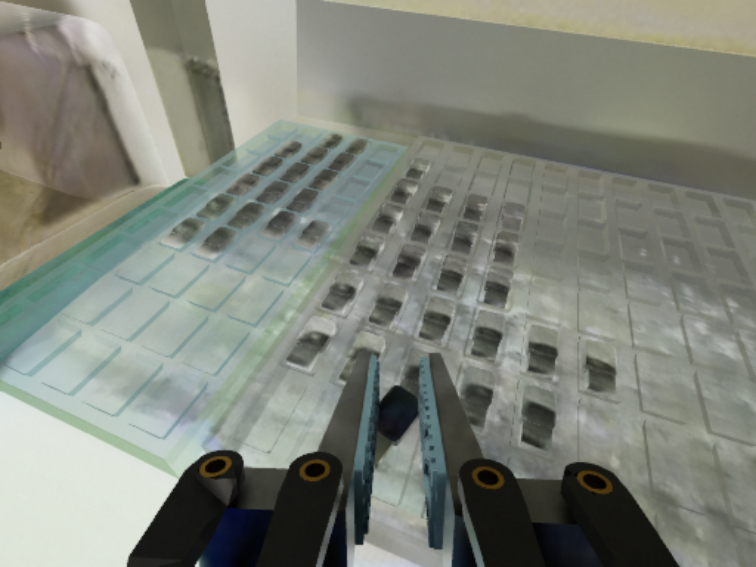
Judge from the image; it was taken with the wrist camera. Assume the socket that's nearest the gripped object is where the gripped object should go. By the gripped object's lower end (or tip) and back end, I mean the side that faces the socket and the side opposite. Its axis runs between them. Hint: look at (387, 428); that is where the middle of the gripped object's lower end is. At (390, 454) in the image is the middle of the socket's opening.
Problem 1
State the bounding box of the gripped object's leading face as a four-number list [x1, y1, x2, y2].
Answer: [353, 392, 421, 470]
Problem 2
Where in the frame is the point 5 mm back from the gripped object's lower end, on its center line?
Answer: (387, 423)
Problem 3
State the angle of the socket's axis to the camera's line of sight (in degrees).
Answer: 23
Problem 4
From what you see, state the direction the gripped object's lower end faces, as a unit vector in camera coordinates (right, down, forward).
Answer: [0.04, 0.64, 0.77]
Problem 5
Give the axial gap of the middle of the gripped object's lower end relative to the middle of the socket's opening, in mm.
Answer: 14
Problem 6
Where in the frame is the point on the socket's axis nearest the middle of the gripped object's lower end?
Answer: (392, 438)
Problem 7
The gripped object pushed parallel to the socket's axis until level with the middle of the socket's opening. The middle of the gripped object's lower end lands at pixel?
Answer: (385, 444)
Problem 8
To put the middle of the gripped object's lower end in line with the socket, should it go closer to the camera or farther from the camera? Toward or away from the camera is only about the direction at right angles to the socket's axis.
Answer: closer
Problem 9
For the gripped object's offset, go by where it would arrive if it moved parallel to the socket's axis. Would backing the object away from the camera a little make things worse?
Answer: Yes
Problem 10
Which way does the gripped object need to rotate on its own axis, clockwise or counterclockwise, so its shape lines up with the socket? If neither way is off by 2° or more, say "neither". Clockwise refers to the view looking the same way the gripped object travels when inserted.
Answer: counterclockwise
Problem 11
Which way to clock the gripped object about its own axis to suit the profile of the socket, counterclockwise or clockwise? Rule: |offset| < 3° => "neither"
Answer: counterclockwise
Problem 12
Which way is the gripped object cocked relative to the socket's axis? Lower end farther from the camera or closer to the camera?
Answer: farther
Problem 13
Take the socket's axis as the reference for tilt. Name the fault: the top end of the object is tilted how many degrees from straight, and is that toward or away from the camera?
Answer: 7 degrees toward the camera
